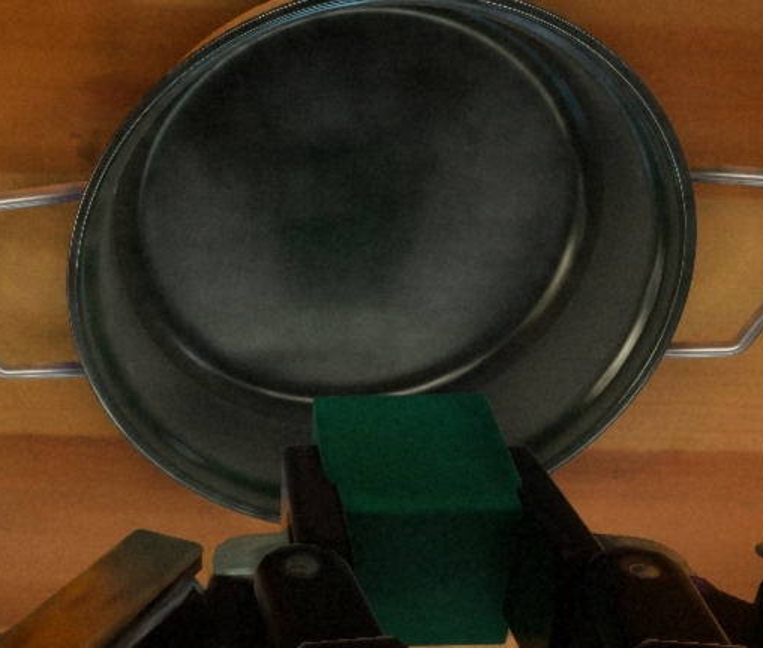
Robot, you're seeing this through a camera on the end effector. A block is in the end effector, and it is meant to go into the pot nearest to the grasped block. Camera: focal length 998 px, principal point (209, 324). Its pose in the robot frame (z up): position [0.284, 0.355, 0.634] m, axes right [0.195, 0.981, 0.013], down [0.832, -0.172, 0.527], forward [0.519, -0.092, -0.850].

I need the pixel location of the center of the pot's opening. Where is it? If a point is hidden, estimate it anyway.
(378, 302)
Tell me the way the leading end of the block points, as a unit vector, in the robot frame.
[-0.01, 0.01, -1.00]
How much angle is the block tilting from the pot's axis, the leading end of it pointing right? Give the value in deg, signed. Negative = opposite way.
0
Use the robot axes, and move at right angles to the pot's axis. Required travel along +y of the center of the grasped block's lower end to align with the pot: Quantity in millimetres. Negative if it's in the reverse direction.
1.1
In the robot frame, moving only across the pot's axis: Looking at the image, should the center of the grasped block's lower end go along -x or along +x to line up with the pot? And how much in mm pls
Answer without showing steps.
-x, 31.6 mm
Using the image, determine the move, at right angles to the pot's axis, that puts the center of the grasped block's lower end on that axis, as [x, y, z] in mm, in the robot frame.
[-31.6, 1.1, 0.0]
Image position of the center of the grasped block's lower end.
(392, 459)
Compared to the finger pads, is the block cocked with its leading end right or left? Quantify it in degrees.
Left, 1 deg
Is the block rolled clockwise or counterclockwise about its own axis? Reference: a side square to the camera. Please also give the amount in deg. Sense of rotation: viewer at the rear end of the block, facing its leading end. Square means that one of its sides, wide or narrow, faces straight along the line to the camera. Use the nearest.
Clockwise, 15 deg
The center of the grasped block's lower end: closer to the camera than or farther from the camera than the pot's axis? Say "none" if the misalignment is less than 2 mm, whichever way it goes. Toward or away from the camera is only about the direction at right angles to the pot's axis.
Farther
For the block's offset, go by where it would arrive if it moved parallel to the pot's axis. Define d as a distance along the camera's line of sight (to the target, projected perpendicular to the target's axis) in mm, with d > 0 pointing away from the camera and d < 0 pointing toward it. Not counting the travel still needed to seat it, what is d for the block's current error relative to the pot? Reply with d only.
31.3
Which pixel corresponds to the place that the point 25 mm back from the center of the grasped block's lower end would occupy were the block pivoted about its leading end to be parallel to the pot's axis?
(419, 563)
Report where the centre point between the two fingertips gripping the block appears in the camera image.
(403, 490)
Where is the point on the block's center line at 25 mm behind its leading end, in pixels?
(419, 564)
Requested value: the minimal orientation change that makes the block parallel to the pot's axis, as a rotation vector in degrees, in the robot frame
[0, 0, 0]
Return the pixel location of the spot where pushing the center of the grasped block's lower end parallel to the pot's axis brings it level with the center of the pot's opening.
(391, 454)
